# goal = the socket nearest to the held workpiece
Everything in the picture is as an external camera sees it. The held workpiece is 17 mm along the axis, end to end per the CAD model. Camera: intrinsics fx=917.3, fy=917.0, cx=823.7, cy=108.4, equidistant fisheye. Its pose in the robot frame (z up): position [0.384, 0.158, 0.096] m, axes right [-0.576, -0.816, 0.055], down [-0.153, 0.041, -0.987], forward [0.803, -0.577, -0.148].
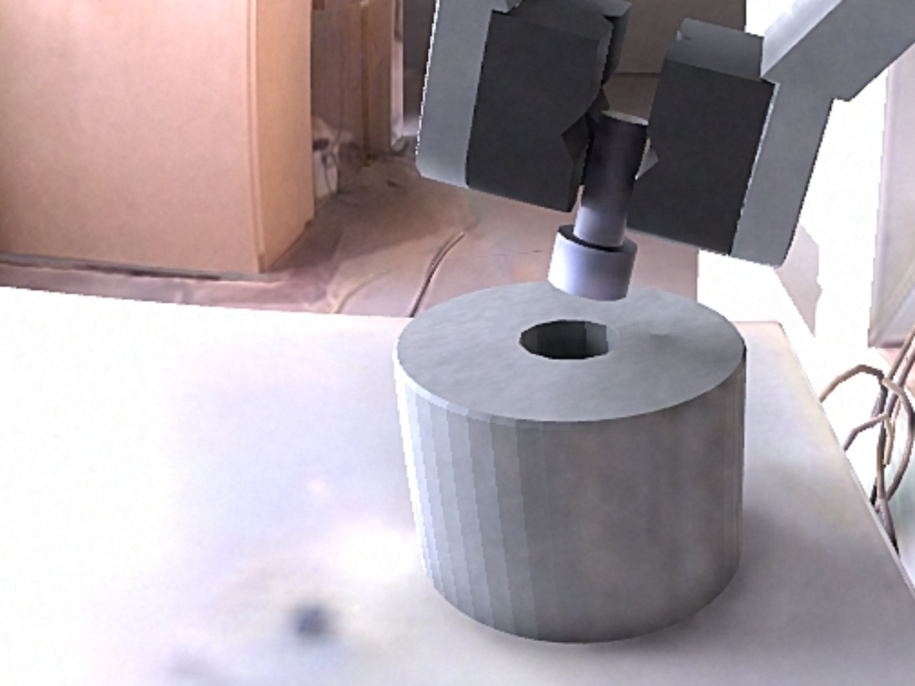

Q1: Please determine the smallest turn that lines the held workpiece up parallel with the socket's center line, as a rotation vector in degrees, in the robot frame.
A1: [-12, 3, 0]

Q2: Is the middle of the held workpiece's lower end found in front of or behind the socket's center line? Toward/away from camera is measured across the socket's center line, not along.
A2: behind

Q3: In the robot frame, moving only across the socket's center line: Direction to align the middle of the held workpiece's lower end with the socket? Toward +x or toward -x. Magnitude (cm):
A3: -x, 0.18 cm

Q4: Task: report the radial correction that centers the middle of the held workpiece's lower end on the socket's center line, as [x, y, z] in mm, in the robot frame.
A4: [-1.8, 2.7, 0.0]

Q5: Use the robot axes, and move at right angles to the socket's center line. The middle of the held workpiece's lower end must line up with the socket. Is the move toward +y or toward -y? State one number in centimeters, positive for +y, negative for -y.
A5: +0.27

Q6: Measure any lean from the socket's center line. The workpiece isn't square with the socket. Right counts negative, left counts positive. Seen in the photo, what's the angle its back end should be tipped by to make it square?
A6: 13°

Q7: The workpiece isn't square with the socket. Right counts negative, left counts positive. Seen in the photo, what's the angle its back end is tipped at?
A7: -13°
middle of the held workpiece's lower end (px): (587, 285)
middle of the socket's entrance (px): (569, 338)
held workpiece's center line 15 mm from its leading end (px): (621, 136)
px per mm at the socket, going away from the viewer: 4.1
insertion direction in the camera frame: [-0.06, 0.99, 0.15]
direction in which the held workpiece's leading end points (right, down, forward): [-0.26, 0.96, 0.07]

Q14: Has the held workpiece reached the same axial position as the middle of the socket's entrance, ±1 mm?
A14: no
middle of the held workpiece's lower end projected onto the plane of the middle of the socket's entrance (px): (588, 328)
